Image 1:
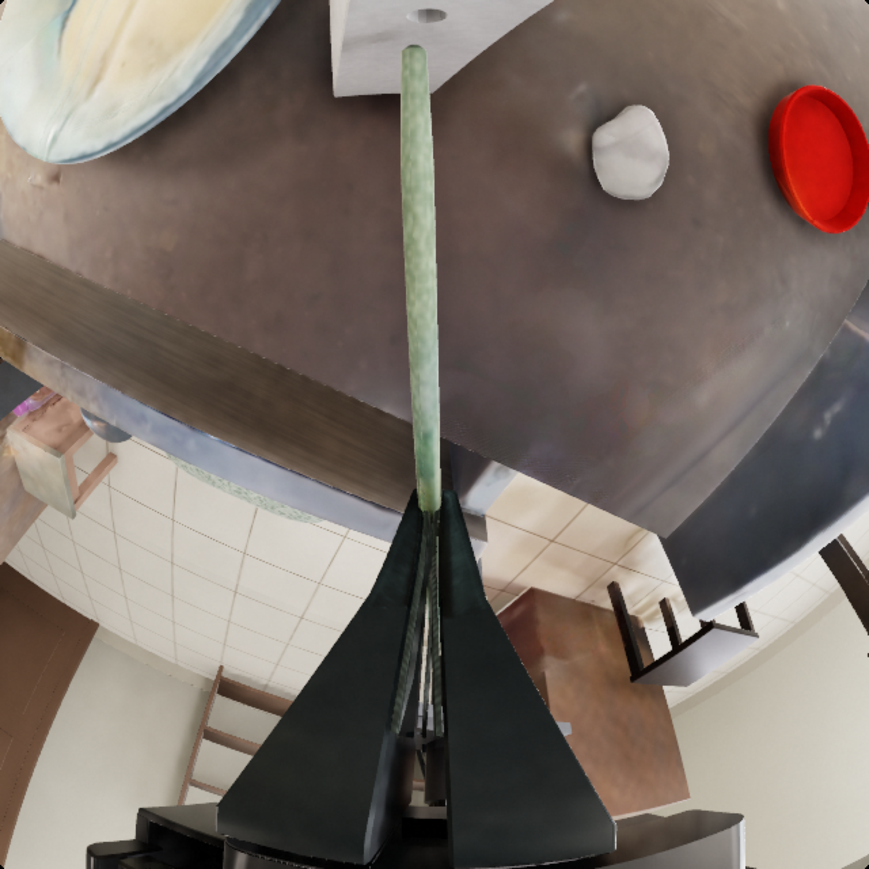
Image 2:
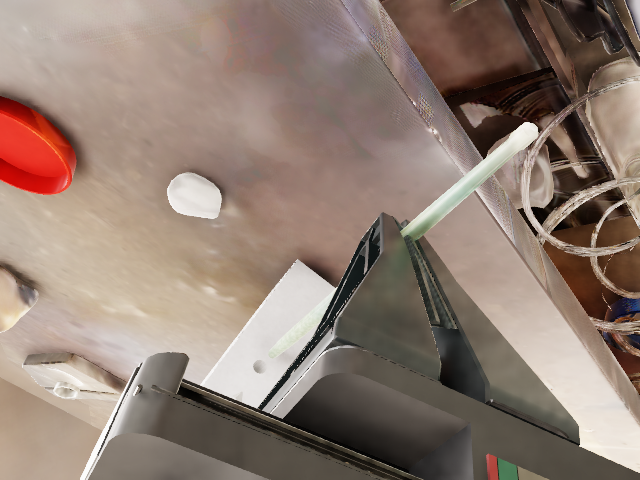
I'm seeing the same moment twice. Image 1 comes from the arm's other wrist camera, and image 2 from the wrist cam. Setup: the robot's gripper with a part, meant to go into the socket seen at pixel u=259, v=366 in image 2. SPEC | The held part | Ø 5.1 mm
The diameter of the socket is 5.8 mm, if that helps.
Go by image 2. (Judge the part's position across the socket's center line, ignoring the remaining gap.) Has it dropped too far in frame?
No
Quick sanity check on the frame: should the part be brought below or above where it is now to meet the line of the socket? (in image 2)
Below
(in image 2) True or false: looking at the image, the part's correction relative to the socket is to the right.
False
